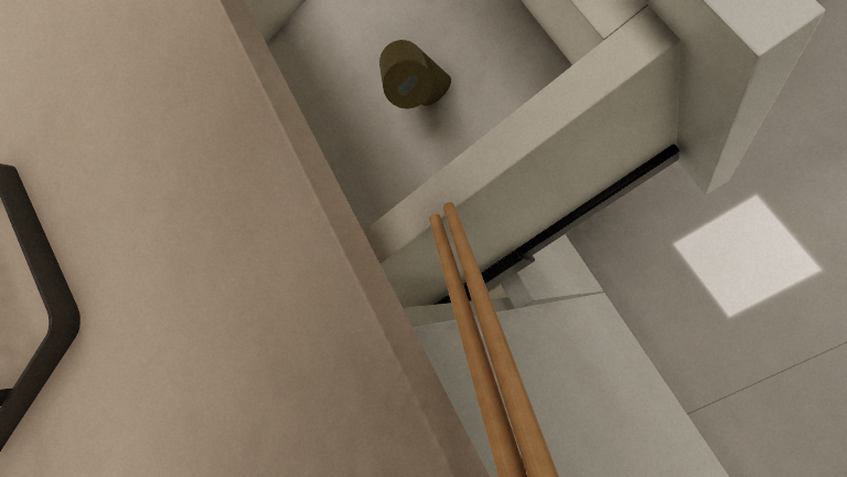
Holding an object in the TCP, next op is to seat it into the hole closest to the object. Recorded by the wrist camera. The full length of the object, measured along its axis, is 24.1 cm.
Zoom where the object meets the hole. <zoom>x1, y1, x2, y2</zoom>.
<zoom>250, 0, 570, 320</zoom>
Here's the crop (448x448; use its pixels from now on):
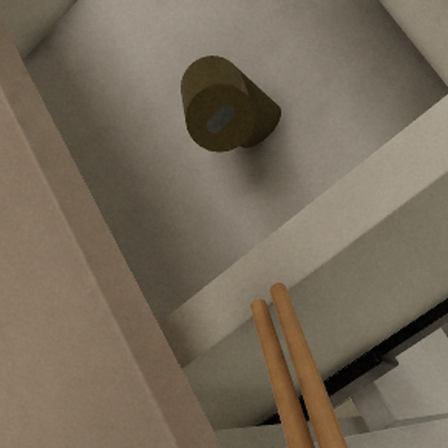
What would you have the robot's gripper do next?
Shift the object 2.1 mm toward the camera. Then slide it straight in.
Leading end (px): (267, 295)
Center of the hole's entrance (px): (220, 119)
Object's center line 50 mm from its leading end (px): (308, 421)
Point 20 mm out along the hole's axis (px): (225, 136)
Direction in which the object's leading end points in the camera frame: [-0.15, -0.61, 0.78]
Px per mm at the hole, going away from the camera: 2.2
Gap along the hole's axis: 134.3 mm
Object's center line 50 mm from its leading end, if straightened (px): (301, 421)
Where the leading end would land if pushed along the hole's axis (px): (221, 124)
